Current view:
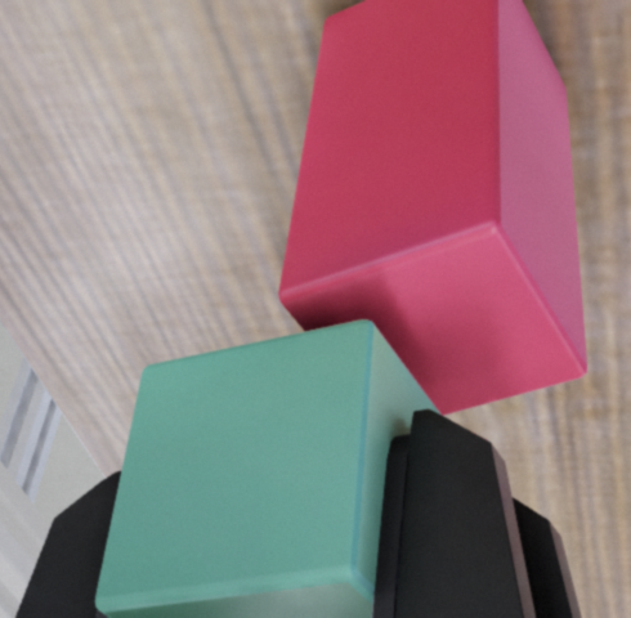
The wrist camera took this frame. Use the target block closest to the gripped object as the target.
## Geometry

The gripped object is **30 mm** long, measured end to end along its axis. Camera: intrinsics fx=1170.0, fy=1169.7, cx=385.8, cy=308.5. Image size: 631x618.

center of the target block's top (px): [436, 340]
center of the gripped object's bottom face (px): [309, 403]
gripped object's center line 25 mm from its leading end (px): [288, 601]
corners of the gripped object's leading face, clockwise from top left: [140, 361], [370, 312], [466, 441], [261, 476]
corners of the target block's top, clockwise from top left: [272, 299], [496, 224], [592, 380], [387, 436]
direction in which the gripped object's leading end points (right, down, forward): [0.05, -0.81, 0.59]
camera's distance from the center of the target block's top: 14.3 cm
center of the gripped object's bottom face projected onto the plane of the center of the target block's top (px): [316, 354]

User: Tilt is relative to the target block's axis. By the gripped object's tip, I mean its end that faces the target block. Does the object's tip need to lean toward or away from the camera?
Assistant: It needs to lean away from the camera.

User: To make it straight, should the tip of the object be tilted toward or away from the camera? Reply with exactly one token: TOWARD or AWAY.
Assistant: AWAY

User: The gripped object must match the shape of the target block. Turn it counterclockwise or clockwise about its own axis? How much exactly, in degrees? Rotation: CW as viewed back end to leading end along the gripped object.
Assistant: counterclockwise, 5°

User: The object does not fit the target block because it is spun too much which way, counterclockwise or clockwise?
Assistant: clockwise

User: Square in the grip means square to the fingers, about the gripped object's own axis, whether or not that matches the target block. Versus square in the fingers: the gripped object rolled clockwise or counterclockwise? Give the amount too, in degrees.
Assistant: clockwise, 1°

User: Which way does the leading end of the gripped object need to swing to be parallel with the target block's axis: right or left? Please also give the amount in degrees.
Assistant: right, 1°

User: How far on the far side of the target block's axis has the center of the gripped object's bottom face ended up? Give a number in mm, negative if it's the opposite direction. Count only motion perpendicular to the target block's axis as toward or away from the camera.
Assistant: 4

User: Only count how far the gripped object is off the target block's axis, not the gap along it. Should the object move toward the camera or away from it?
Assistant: toward

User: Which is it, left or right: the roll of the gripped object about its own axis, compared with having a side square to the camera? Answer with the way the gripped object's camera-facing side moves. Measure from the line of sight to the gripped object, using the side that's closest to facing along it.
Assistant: left
